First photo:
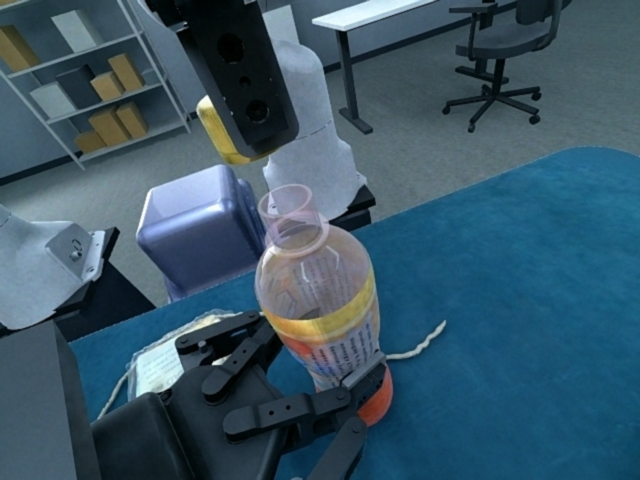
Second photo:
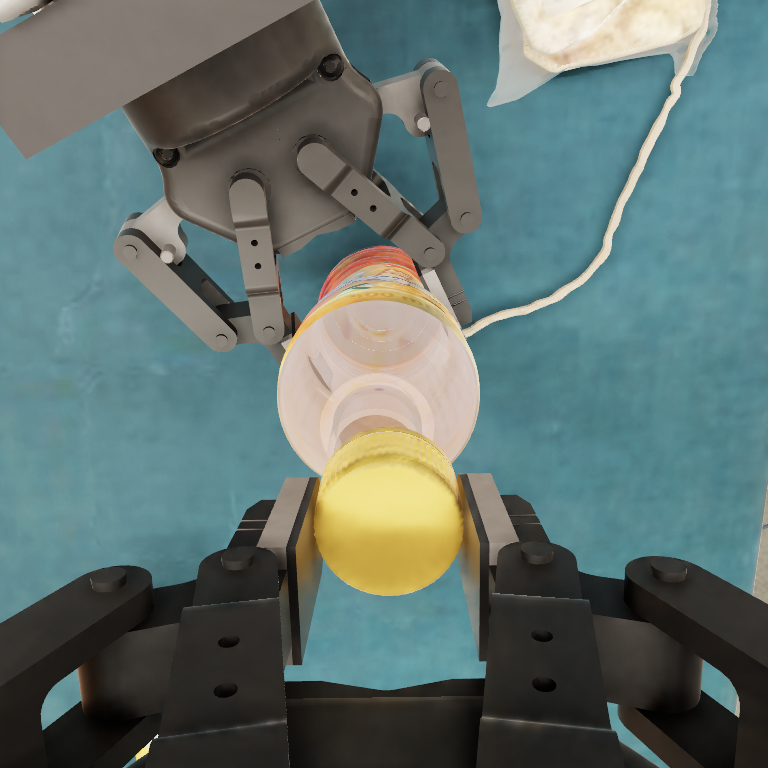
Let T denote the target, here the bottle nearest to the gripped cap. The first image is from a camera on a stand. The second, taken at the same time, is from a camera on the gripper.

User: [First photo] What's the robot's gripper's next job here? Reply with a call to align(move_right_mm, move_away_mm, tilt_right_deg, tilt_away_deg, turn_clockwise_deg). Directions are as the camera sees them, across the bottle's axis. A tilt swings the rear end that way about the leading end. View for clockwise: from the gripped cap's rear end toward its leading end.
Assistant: align(1.7, -3.5, 4, -1, 0)
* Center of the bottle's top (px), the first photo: (284, 199)
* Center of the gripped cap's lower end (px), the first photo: (258, 142)
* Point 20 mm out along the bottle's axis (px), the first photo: (269, 159)
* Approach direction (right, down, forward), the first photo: [0.22, 0.71, 0.66]
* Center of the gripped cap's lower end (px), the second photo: (388, 492)
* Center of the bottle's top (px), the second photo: (376, 455)
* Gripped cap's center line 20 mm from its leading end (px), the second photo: (389, 529)
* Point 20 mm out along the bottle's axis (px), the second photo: (373, 487)
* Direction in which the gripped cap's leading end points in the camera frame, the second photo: [0.00, -0.21, 0.98]
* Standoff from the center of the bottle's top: 26.7 mm
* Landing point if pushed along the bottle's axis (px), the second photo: (389, 448)
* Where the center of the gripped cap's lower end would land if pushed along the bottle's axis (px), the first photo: (279, 197)
